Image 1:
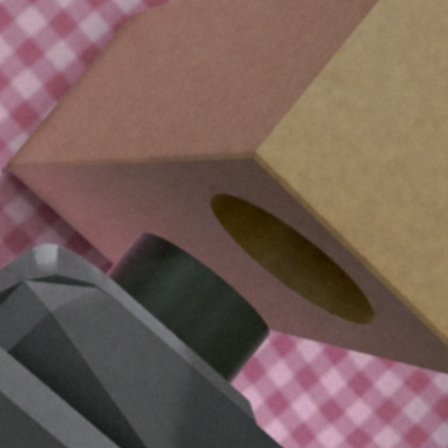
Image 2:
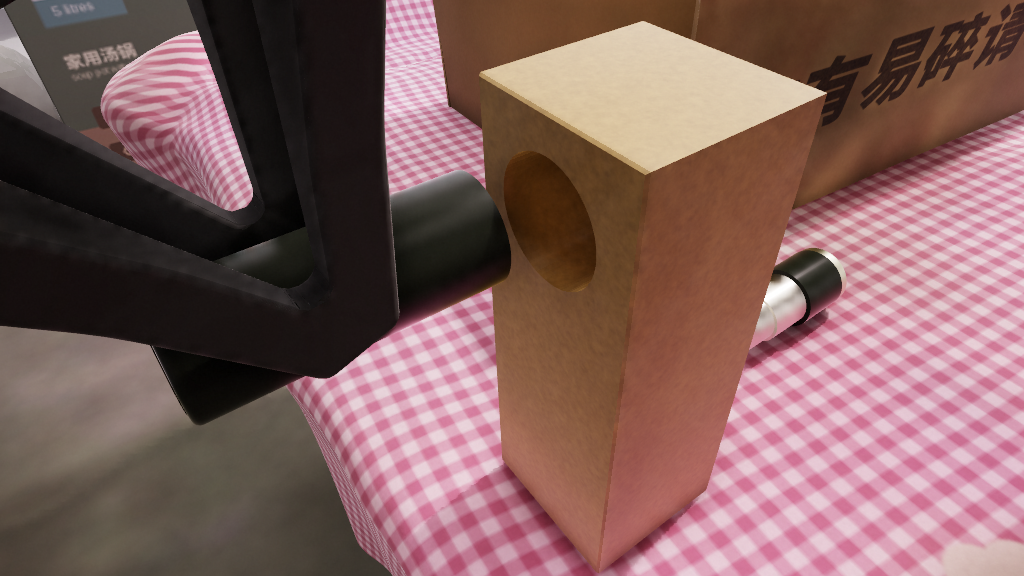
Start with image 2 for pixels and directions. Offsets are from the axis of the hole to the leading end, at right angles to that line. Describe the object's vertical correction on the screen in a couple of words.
Move it down
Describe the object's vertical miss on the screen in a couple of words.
Too far up
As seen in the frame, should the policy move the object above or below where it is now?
Below
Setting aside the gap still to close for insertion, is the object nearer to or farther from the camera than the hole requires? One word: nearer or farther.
farther
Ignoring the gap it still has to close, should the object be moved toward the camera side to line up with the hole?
Yes
